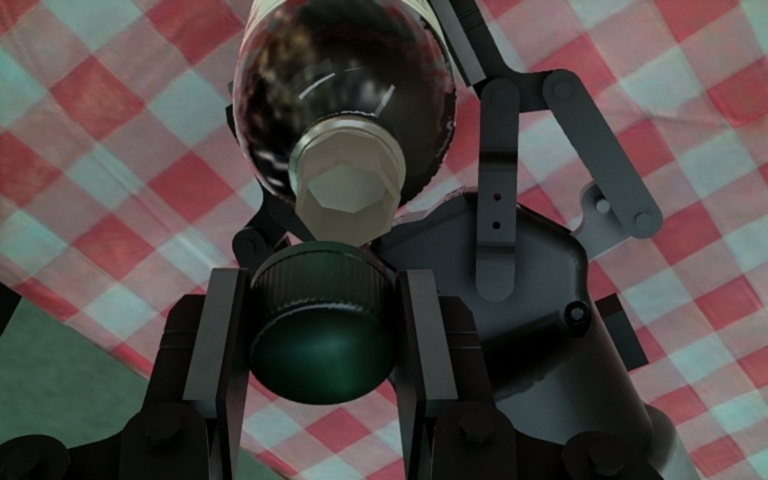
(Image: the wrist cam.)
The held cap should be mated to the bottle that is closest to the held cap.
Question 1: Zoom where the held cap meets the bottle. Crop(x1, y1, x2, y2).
crop(170, 120, 450, 400)
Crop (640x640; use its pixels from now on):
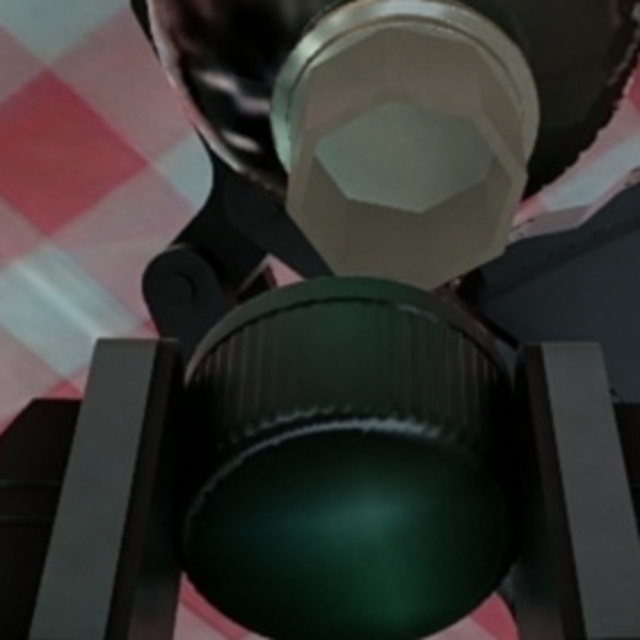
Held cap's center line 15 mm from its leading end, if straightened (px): x=345, y=516
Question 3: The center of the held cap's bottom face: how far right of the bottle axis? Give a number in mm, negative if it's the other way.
-5
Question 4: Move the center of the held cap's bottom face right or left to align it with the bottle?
Right
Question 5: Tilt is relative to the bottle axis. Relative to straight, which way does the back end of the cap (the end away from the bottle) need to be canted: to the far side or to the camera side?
Camera side
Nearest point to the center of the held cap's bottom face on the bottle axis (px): x=409, y=351
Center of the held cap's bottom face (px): x=348, y=404
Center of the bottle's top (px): x=406, y=194
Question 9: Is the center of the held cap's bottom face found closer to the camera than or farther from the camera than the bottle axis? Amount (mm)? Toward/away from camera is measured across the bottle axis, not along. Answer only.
Farther, 6 mm
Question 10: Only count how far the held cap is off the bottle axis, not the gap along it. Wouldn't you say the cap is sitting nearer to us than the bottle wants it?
No
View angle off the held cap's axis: 41.4°
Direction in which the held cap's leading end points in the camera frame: [-0.06, -0.61, 0.79]
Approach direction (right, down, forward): [-0.05, -0.56, 0.82]
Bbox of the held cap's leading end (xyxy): [183, 273, 512, 520]
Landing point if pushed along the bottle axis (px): x=353, y=243
